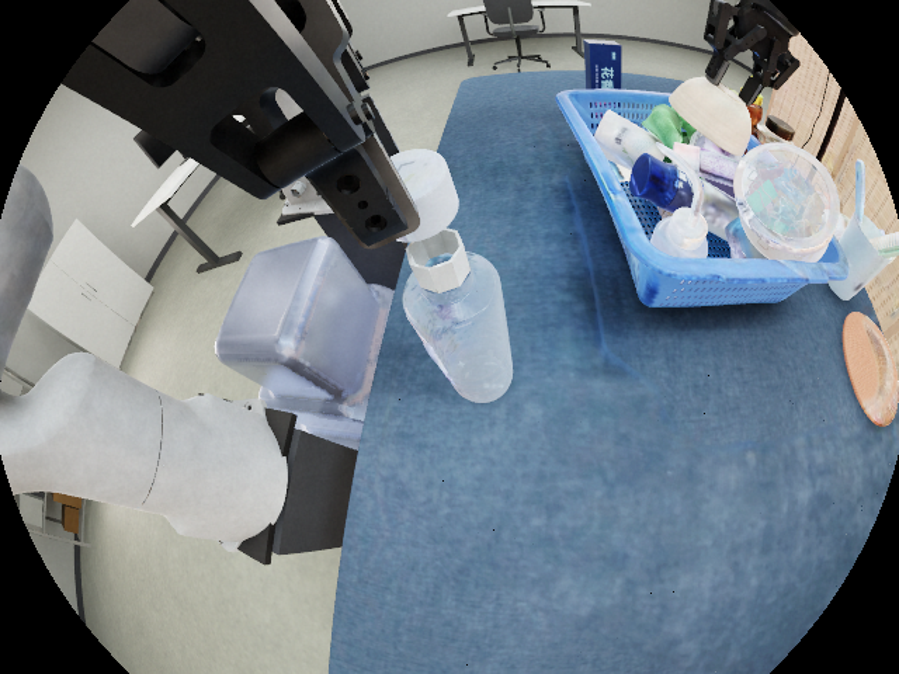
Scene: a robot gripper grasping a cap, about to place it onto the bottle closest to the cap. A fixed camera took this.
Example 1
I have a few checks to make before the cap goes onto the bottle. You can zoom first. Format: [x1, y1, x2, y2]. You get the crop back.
[330, 140, 500, 310]
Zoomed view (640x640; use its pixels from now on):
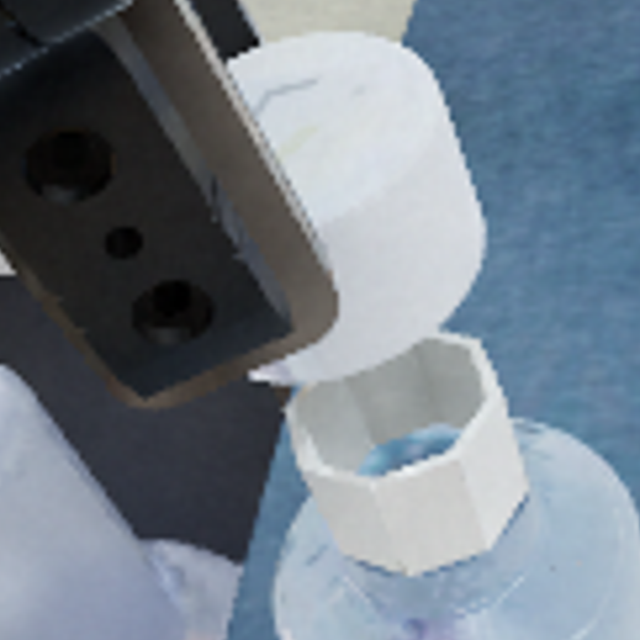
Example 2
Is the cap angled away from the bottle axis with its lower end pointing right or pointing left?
right
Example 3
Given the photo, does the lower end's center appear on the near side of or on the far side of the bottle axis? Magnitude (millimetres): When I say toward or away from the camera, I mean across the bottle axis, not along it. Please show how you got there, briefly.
Lower end at [339, 271], bottle at [390, 401]
Gap along the axis ≈ 21.0 mm
Pushed straight on, it lands at [391, 400]
Its miss has a component of 0.8 px to the far side
Scale that way ≈ 5.54 px/mm
Offset = 0.8 / 5.54 = 0.1 mm
Answer: far side, 0.1 mm
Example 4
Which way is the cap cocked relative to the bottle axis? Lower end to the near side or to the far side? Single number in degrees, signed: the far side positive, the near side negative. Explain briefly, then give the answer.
If it were straight, the cap would be seen about 54° from end-on
It's seen about 48° from end-on
Its top leans 54 - 48 = 6° to the near side, so its lower end points to the far side
Answer: +6
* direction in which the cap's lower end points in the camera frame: [0.25, 0.36, 0.90]
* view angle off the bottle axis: 47 deg
